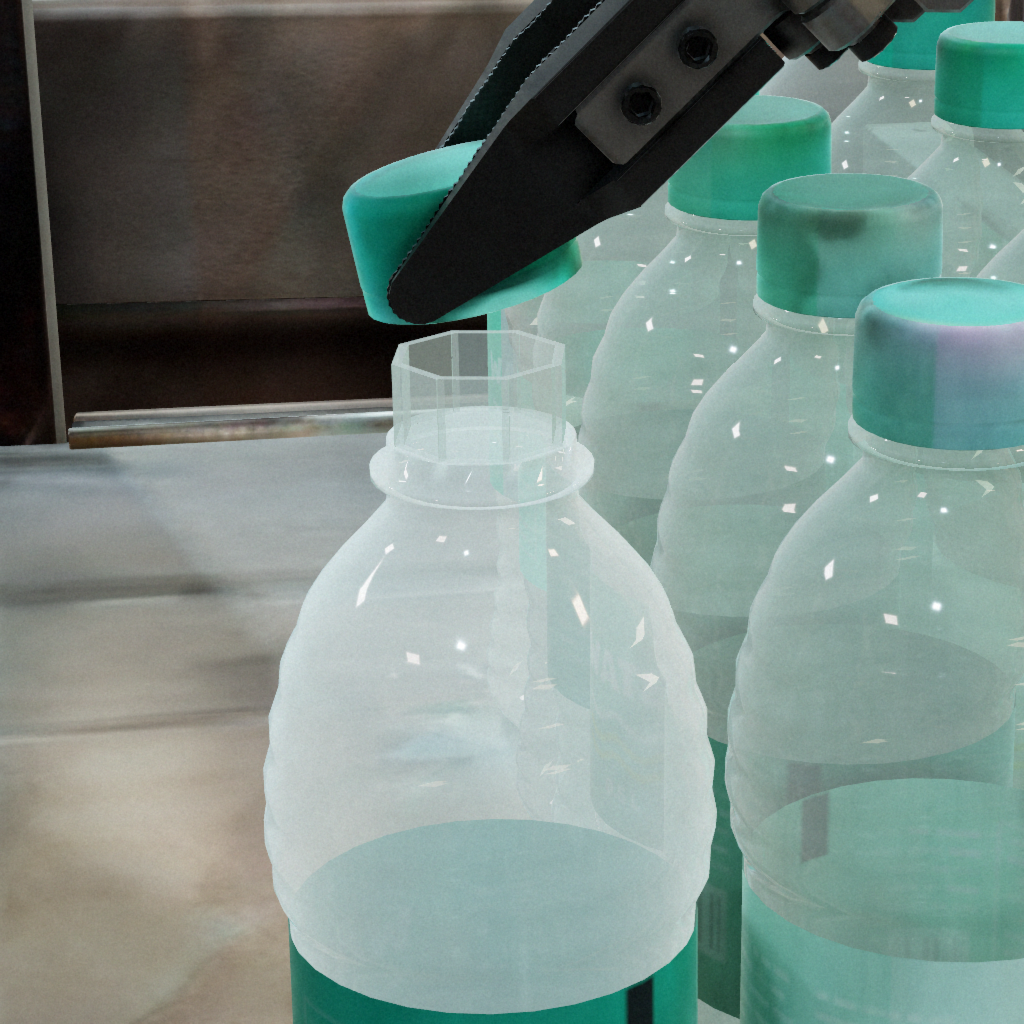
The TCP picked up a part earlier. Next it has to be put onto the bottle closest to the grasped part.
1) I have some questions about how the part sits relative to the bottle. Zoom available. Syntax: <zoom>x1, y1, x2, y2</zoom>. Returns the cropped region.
<zoom>270, 90, 640, 460</zoom>
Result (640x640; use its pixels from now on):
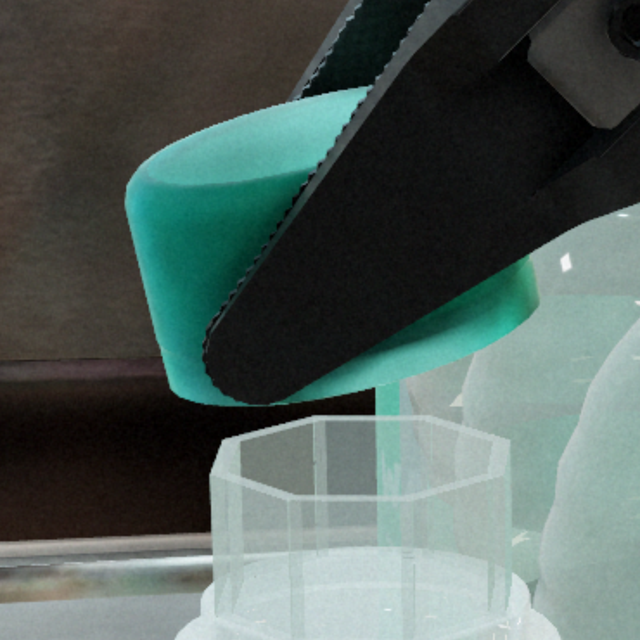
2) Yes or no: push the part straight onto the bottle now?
No. Tilt the part's tail end 12° to the right, pivoting on its leading end. Then slide it straight on.
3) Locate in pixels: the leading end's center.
(355, 342)
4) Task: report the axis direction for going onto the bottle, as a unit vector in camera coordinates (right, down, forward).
[0.02, 0.94, 0.34]
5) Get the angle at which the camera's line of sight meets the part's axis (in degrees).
75°
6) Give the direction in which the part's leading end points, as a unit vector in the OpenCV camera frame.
[0.23, 0.92, 0.33]
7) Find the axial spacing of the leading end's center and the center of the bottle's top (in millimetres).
9.3 mm
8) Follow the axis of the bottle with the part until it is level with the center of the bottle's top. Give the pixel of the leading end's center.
(358, 453)
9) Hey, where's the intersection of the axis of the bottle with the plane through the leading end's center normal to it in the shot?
(359, 345)
